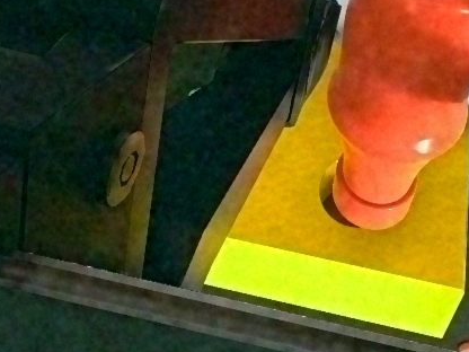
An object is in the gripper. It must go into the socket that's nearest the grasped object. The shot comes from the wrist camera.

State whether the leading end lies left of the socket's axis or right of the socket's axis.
Right

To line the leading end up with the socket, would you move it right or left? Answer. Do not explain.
Left

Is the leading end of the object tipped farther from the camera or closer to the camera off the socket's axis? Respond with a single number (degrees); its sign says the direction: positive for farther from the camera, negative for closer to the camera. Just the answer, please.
-5.5

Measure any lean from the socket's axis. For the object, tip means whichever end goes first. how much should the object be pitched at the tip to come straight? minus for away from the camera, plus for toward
-5.5°

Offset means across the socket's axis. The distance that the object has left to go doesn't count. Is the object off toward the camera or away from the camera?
toward the camera

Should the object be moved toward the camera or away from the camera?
away from the camera
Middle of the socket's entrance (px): (358, 189)
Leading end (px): (371, 195)
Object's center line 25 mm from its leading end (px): (388, 131)
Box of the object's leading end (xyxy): [332, 161, 409, 232]
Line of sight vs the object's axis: 34.8 degrees
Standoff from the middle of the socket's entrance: 20.1 mm
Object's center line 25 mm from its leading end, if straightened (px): (380, 138)
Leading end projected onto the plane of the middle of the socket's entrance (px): (365, 231)
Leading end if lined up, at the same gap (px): (362, 151)
